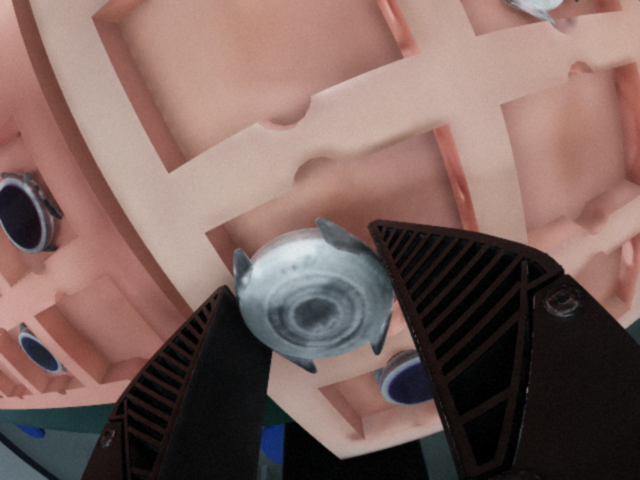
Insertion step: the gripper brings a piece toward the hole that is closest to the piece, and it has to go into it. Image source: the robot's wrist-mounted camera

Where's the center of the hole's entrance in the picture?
(361, 259)
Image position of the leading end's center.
(315, 291)
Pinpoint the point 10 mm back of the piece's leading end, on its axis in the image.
(316, 315)
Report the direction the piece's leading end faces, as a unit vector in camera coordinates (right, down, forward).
[-0.04, -0.47, 0.88]
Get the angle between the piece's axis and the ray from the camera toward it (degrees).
38
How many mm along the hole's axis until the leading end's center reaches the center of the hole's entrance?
11.7 mm
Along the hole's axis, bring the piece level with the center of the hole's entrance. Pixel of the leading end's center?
(314, 270)
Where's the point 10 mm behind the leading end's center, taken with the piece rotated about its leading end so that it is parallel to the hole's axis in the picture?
(316, 314)
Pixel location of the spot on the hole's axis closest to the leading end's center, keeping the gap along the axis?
(367, 280)
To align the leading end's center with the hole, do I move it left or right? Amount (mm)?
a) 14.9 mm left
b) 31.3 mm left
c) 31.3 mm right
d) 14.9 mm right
d
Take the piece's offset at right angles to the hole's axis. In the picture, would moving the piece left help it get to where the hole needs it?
No
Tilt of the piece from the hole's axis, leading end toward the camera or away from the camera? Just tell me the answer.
Toward
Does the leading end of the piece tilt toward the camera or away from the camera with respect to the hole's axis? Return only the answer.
Toward
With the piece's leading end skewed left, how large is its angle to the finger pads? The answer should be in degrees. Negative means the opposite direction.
0
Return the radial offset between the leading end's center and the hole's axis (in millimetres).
14.9
